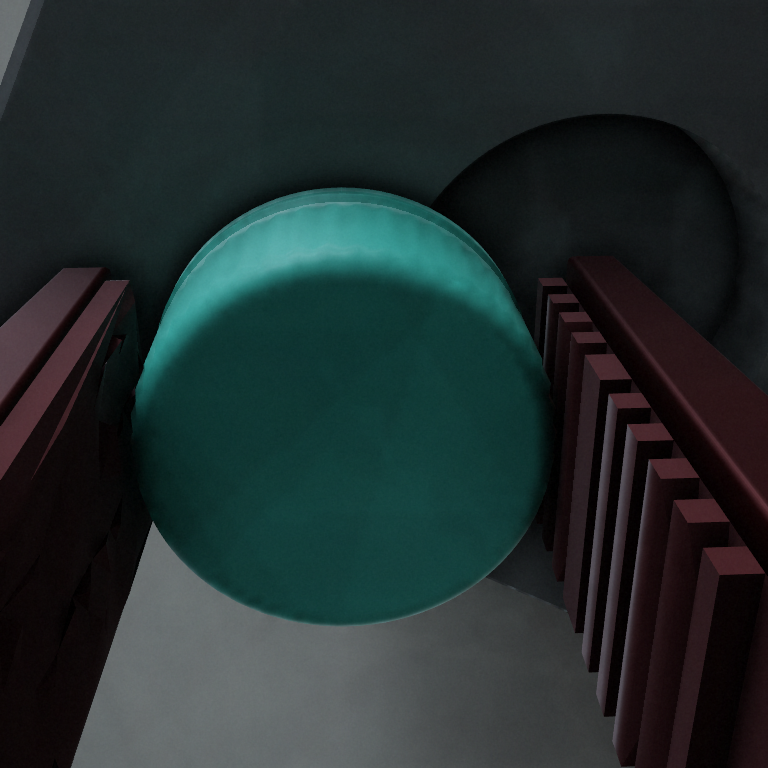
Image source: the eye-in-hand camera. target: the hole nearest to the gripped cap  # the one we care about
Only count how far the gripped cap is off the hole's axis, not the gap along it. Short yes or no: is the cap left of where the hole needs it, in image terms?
Yes

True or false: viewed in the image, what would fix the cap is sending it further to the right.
True
